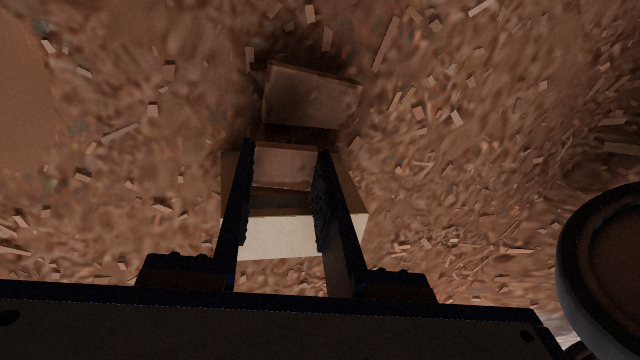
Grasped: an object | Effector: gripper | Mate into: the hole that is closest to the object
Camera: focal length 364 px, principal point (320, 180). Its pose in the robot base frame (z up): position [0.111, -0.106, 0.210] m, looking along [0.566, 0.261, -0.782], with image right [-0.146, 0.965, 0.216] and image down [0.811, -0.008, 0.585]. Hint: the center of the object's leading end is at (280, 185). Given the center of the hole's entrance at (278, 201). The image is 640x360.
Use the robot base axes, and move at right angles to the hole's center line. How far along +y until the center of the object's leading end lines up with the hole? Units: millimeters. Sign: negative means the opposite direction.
-0.7
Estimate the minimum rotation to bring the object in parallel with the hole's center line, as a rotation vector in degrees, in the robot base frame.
[0, 9, 1]
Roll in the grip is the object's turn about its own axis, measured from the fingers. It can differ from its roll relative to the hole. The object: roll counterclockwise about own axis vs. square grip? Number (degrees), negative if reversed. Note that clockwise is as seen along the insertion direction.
-2
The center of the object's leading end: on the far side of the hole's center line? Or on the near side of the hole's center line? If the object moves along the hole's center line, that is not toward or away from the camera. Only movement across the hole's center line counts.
far side
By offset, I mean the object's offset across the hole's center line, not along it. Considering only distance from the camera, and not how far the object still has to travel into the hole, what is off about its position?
It is too far from the camera
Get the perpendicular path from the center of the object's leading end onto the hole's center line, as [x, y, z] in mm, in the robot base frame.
[0.0, -0.7, 2.1]
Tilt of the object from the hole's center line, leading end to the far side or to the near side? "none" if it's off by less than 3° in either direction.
near side
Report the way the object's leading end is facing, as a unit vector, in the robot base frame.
[0.99, -0.02, 0.15]
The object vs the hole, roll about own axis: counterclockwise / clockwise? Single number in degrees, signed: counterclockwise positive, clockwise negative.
-8
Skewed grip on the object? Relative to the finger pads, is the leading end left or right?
right
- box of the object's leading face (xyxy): [250, 180, 310, 191]
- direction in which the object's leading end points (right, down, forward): [-0.13, 0.89, 0.44]
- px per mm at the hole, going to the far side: 1.1
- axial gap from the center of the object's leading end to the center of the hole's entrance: 9.4 mm
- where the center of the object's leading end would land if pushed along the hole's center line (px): (279, 199)
